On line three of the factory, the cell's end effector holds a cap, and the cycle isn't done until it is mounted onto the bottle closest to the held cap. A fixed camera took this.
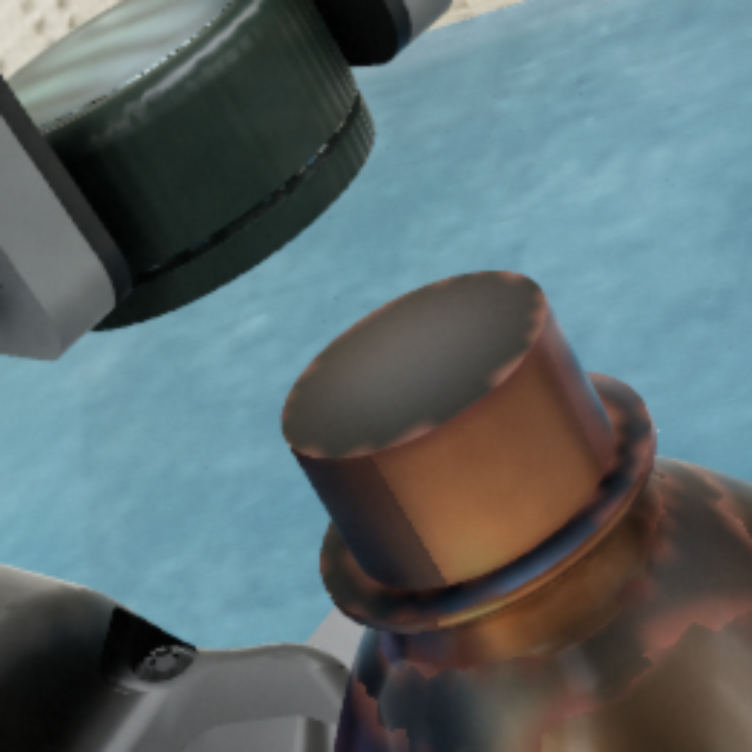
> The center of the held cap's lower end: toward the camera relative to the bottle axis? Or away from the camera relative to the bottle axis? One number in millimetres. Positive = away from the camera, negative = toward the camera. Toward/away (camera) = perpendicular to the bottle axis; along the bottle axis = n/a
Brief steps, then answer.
Leading end at [216, 215], bottle at [412, 359]
Gap along the axis ≈ 23.5 mm
Pushed straight on, it lands at [352, 453]
Its miss has a component of 49.9 px toward the camera
Scale that way ≈ 5.51 px/mm
Offset = 49.9 / 5.51 = 9.1 mm
So: -9.1

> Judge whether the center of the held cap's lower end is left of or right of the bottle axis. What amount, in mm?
Left, 8.0 mm

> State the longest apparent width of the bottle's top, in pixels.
297 px

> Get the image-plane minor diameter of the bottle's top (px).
132 px

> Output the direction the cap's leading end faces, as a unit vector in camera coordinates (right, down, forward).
[0.46, 0.83, 0.30]

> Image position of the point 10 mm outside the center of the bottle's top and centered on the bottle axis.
[359, 265]

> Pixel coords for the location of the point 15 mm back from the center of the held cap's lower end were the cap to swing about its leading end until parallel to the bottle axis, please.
[121, 52]
